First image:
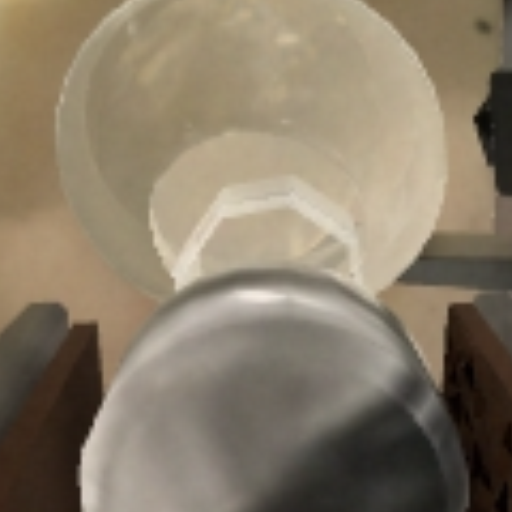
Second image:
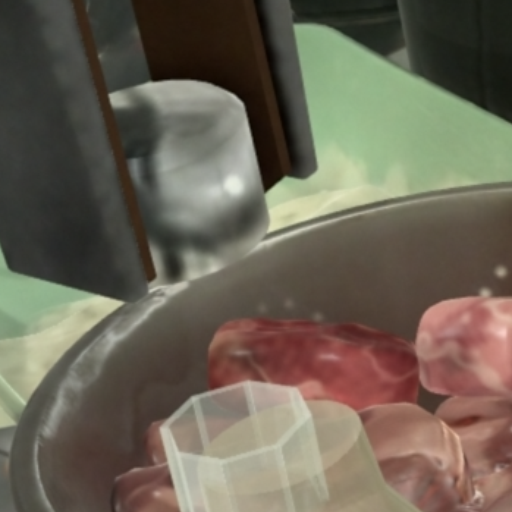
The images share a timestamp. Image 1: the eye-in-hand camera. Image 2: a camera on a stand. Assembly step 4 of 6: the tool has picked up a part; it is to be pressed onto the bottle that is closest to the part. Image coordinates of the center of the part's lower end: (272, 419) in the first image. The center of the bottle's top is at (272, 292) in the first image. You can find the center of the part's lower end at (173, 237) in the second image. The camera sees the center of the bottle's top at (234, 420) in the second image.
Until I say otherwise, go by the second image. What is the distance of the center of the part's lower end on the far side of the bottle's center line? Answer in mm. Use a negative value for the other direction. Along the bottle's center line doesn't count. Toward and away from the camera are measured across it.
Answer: 2
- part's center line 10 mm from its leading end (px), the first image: (273, 466)
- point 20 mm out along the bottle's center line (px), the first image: (269, 342)
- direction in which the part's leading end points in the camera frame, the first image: [-0.01, -0.40, 0.92]
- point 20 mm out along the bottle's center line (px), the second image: (208, 312)
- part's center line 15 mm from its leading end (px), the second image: (151, 149)
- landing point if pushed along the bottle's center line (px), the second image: (217, 417)
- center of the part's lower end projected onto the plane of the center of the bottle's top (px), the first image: (276, 318)
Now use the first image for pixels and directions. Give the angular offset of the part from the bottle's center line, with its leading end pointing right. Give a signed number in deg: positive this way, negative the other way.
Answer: -1
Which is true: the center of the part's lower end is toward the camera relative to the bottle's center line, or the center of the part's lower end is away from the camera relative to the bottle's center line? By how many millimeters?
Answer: 3 mm away
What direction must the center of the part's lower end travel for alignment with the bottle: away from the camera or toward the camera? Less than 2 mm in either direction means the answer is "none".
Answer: toward
